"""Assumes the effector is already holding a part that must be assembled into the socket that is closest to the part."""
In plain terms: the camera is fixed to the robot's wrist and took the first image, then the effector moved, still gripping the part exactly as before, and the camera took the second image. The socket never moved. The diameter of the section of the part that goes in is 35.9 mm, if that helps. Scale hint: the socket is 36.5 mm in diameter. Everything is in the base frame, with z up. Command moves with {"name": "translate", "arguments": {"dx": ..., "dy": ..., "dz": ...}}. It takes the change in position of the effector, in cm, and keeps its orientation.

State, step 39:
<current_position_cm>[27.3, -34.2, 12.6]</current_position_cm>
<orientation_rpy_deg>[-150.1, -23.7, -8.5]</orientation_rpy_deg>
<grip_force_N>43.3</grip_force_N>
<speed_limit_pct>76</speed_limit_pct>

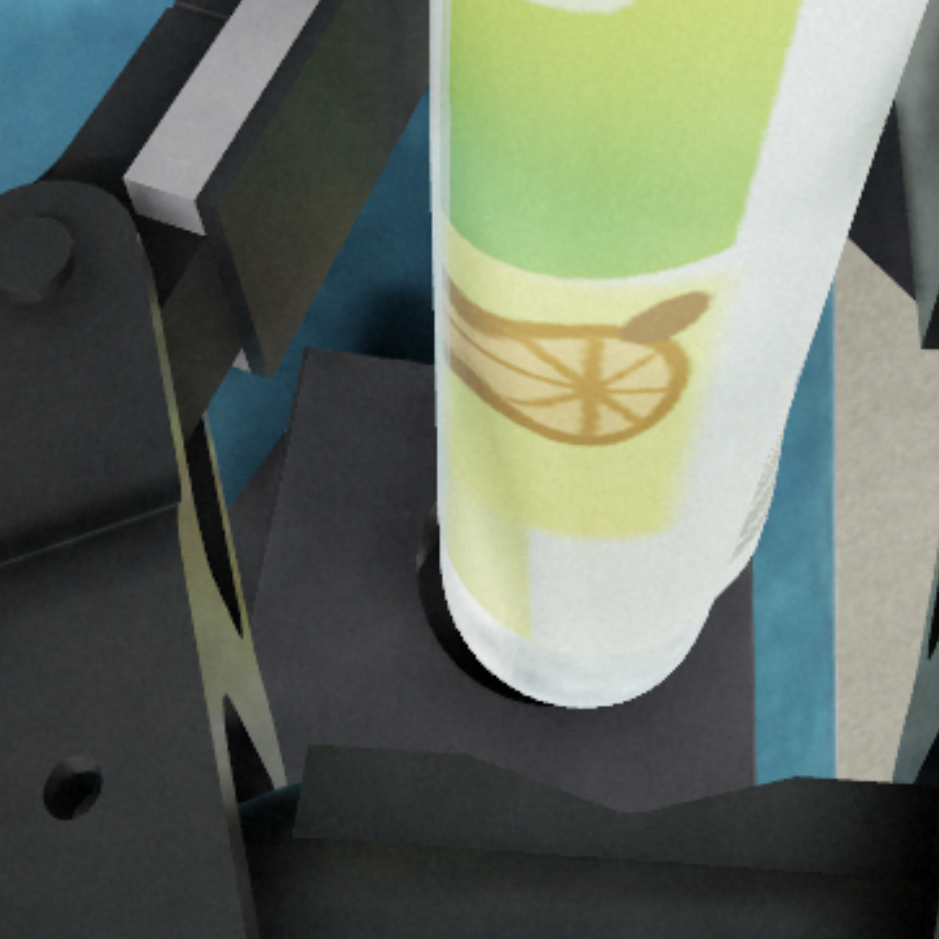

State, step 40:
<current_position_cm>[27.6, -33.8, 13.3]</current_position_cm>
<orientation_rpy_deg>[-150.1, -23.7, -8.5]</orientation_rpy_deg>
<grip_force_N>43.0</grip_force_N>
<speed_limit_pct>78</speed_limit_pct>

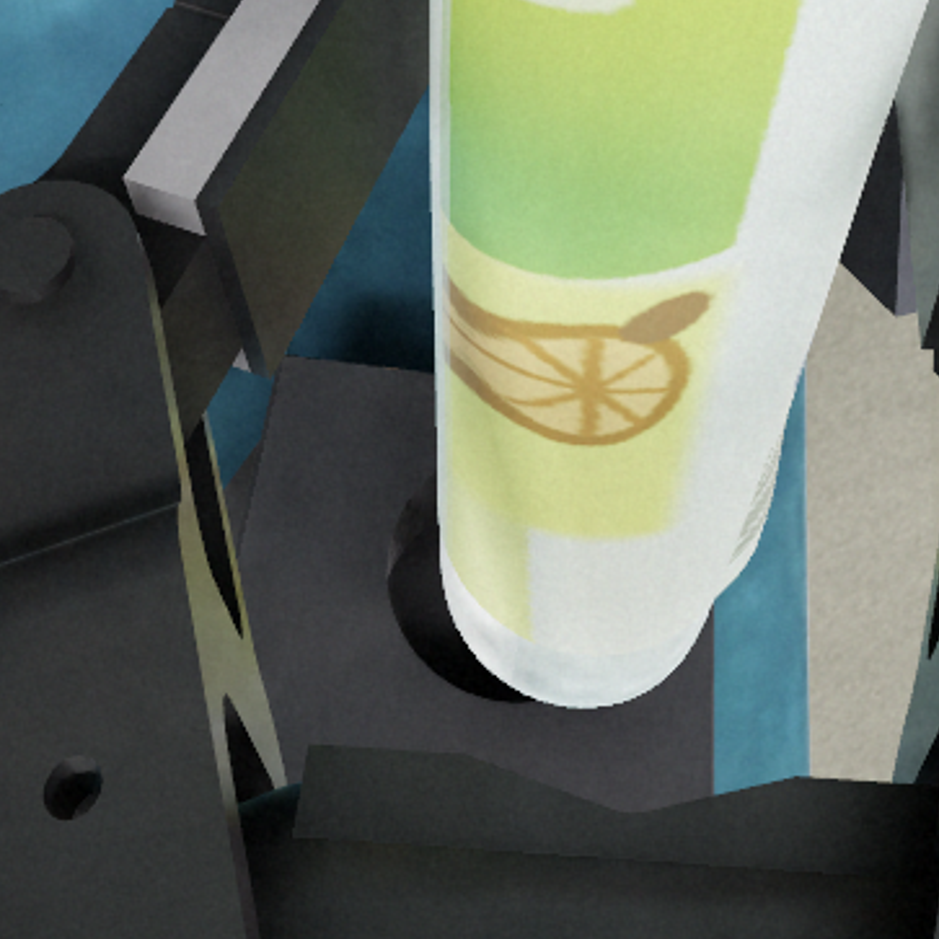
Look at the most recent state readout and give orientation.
[-150.1, -23.7, -8.5]

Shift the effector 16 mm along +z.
{"name": "translate", "arguments": {"dx": 0.0, "dy": 0.0, "dz": 1.6}}

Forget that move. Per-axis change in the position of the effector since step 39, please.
[0.3, 0.4, 0.7]

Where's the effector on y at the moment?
-33.8
